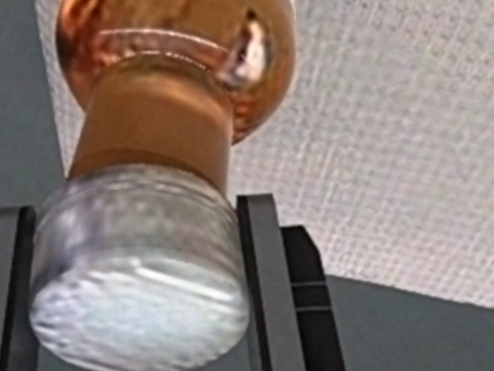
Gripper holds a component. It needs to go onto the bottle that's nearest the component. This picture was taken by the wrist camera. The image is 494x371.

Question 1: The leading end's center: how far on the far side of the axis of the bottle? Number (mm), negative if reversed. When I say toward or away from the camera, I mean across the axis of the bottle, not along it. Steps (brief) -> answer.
Leading end at (137, 232), bottle at (145, 198)
Gap along the axis ≈ 7.7 mm
Pushed straight on, it lands at (145, 198)
Its miss has a component of 0.0 px away from the camera
Scale that way ≈ 2.57 px/mm
Offset = 0.0 / 2.57 = 0.0 mm
=> 0.0
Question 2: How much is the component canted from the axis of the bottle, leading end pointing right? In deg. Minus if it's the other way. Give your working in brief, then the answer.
Leading end at (137, 232)
10 mm back along its center line: (137, 278)
If it were straight, that would be at (126, 280)
The difference has a component of 9.4 px right
At about 5.31 px/mm, that's 9.4 / 5.31 = 1.8 mm
Its back end leans asin(1.8 / 10) = 10° that way, so its leading end points left
=> -10
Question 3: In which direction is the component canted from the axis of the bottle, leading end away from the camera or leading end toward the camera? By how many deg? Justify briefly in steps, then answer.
Leading end at (137, 232)
10 mm back along its center line: (137, 278)
If it were straight, that would be at (126, 280)
The difference has a component of 3.4 px toward the camera
At about 2.41 px/mm, that's 3.4 / 2.41 = 1.4 mm
Its back end leans asin(1.4 / 10) = 8° that way, so its leading end points away from the camera
=> 8° away
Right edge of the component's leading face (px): (236, 241)
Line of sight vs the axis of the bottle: 59°
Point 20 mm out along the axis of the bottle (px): (124, 292)
